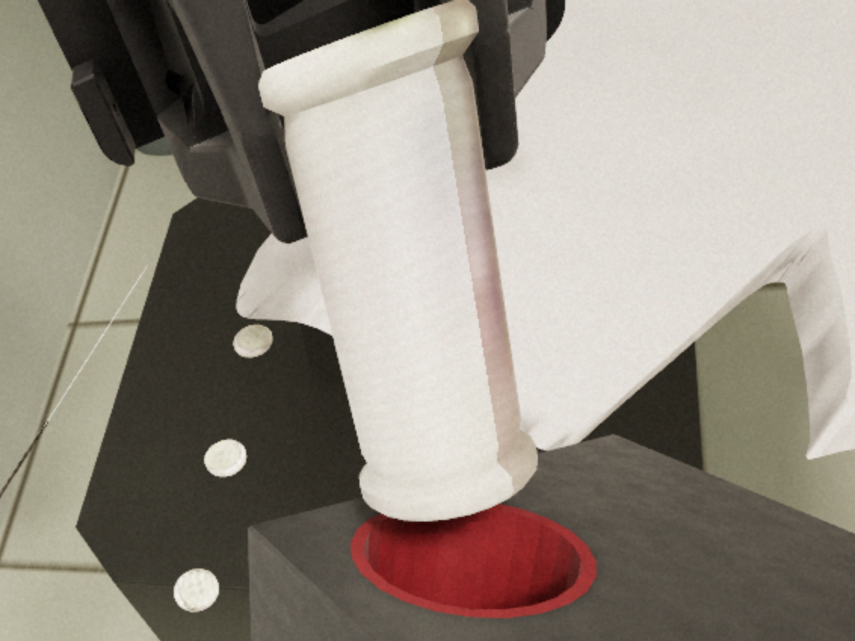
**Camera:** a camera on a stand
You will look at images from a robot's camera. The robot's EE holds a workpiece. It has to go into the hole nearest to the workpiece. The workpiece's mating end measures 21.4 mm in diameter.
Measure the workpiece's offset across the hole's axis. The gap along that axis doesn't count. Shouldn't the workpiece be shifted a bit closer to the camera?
Yes

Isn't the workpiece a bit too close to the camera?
No

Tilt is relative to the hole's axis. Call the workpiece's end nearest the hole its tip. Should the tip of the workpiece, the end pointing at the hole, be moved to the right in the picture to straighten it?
No

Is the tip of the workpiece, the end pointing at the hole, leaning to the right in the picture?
Yes

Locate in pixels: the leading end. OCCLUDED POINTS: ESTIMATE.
[448, 482]

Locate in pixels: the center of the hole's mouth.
[469, 551]

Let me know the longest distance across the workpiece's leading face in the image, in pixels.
178 px

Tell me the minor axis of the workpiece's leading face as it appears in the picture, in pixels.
73 px

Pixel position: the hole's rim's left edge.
[364, 540]
